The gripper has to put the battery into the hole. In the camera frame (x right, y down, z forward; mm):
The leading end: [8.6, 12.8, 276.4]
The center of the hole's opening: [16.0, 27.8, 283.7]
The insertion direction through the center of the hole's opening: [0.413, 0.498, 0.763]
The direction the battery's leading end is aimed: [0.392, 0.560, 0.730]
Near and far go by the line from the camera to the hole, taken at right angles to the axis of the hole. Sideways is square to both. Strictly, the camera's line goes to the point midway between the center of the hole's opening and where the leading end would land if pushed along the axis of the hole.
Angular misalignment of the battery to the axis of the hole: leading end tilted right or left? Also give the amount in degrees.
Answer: left, 3°
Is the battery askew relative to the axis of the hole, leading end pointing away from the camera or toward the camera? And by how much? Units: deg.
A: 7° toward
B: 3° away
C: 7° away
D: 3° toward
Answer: D
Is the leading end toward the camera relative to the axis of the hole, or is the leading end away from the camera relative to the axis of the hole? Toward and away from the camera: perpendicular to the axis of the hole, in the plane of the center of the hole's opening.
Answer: away
